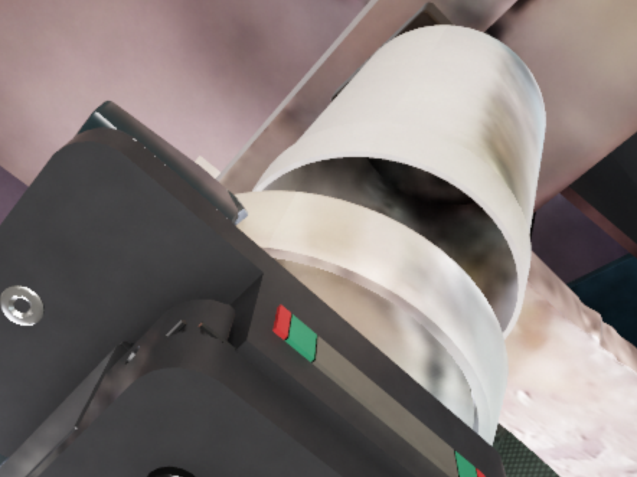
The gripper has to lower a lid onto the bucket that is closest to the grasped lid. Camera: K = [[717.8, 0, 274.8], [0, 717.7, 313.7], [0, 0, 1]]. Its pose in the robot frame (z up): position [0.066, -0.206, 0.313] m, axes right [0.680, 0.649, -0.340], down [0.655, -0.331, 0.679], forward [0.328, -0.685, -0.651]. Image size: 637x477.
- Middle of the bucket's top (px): [365, 279]
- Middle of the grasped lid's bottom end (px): [308, 343]
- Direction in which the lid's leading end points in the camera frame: [0.34, -0.69, 0.64]
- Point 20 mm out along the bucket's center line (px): [348, 324]
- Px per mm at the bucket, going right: 3.2
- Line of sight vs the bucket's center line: 44 deg
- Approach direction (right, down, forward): [0.34, -0.68, 0.65]
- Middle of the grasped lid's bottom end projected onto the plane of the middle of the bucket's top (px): [351, 245]

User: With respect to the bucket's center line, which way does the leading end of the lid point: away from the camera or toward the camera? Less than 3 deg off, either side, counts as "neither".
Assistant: neither

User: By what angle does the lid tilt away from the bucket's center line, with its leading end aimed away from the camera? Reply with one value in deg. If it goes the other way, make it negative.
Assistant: -1

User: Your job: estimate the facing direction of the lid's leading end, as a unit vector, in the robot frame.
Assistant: [-0.01, 0.01, -1.00]

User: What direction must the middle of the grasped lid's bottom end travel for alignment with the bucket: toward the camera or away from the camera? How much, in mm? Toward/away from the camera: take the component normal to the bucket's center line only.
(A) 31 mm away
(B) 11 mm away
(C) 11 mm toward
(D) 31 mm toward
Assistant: B

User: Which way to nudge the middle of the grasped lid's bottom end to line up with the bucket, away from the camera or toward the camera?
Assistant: Away
